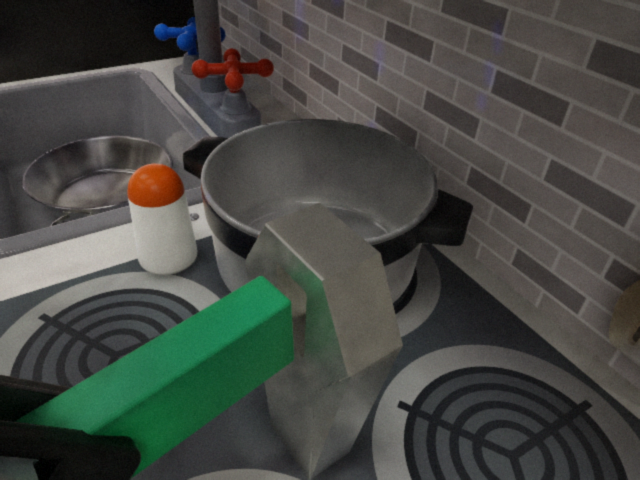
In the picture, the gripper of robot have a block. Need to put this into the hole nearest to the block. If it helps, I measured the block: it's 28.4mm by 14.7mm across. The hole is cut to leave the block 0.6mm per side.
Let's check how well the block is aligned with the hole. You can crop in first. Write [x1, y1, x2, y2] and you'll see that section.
[20, 150, 350, 480]
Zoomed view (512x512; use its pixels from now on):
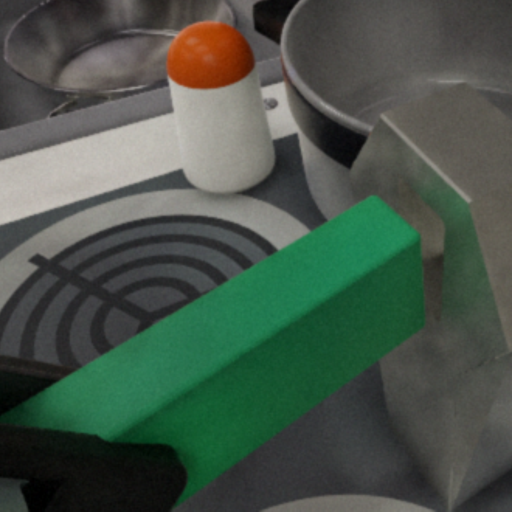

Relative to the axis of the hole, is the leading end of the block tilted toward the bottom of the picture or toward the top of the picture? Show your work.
Leading end at [402, 260]
50 mm back along its center line: [165, 417]
If it were straight, that would be at [148, 385]
The difference has a component of 36.2 px toward the bottom of the picture
At about 6.09 px/mm, that's 36.2 / 6.09 = 5.9 mm
Its tail end leans asin(5.9 / 50) = 7° that way, so its leading end points toward the top of the picture
So: Up

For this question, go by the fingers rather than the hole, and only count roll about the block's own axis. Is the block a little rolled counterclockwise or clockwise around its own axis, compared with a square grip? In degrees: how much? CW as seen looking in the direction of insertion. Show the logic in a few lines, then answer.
Across its leading end, its midline runs from [380, 239] to [426, 283]
Square in the fingers, that would run from [381, 243] to [426, 278]
So it's rolled about 9° clockwise
So: 9° clockwise

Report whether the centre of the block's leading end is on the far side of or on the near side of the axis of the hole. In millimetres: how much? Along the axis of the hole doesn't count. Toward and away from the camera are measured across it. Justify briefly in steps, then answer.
Leading end at [402, 260], hole at [420, 251]
Gap along the axis ≈ 4.1 mm
Pushed straight in, it lands at [420, 251]
Its miss has a component of 0.3 px to the near side
Scale that way ≈ 1.93 px/mm
Offset = 0.3 / 1.93 = 0.2 mm
So: 0.2 mm to the near side

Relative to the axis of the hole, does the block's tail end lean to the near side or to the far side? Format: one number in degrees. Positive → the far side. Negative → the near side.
0

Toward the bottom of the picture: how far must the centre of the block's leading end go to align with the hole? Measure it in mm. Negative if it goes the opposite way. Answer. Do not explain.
-0.1
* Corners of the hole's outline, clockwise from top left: [398, 173], [445, 222], [440, 325], [399, 275]
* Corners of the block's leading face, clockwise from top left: [374, 189], [424, 233], [428, 326], [385, 283]
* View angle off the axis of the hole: 68°
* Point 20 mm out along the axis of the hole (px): [330, 295]
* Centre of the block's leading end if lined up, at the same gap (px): [402, 260]
